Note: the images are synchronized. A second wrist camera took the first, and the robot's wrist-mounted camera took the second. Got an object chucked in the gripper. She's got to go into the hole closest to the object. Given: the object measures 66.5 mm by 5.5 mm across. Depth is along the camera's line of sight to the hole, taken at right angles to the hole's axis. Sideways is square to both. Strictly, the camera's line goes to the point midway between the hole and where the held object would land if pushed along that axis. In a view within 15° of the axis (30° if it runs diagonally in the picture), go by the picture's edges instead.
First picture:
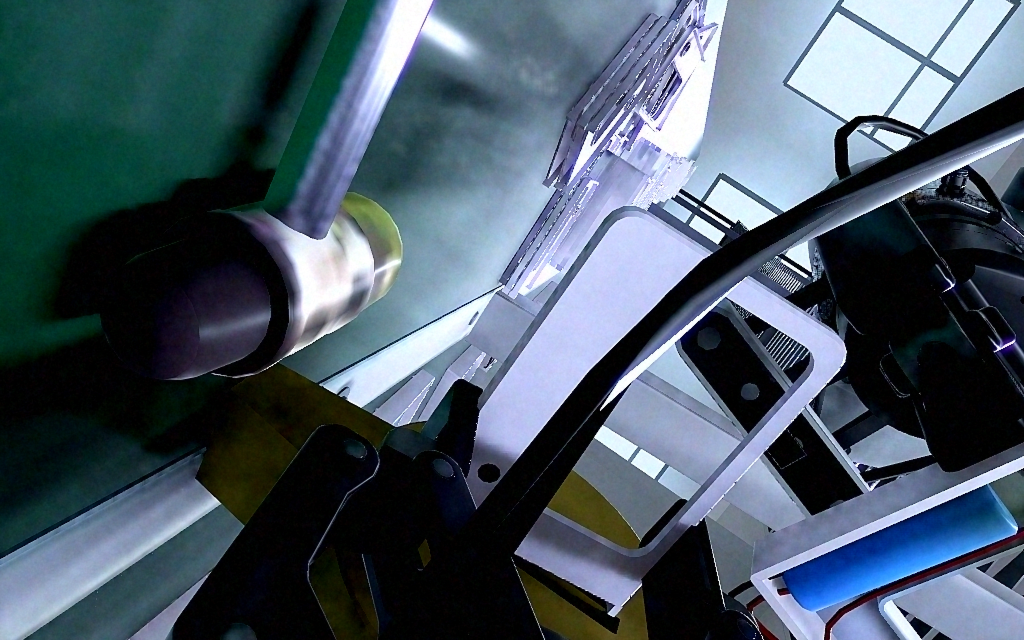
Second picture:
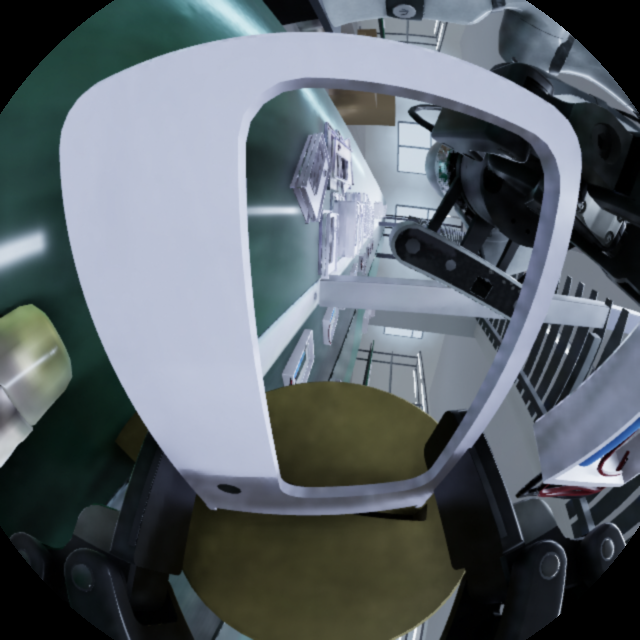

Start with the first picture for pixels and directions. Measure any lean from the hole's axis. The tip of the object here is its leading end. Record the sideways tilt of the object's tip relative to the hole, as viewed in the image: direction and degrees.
Left, 2°

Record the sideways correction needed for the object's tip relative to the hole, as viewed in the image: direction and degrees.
Right, 2°

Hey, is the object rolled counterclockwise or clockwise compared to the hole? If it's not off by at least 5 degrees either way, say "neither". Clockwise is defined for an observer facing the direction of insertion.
counterclockwise

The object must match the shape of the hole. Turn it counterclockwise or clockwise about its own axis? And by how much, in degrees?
clockwise, 16 degrees

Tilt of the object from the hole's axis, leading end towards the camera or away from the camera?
towards

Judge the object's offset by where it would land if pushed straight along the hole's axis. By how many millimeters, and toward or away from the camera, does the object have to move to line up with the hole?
4.9 mm away from the camera.

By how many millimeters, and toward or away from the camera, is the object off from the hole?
4.9 mm toward the camera.
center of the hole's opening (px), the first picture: [517, 556]
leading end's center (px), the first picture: [512, 559]
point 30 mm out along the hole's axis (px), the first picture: [571, 484]
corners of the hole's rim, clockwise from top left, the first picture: [423, 481], [620, 619], [616, 635], [413, 493]
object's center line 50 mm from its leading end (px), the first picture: [618, 427]
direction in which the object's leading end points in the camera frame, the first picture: [-0.53, 0.77, 0.37]
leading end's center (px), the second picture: [316, 510]
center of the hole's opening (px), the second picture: [323, 499]
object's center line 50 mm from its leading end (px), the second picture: [322, 413]
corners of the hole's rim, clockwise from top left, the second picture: [233, 465], [427, 503], [426, 521], [226, 480]
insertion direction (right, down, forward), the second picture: [0.03, 0.82, 0.57]
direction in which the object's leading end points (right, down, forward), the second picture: [-0.03, 0.86, 0.51]
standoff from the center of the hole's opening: 2.5 mm
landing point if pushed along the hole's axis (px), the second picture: [316, 512]
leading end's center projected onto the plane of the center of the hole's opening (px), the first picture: [508, 564]
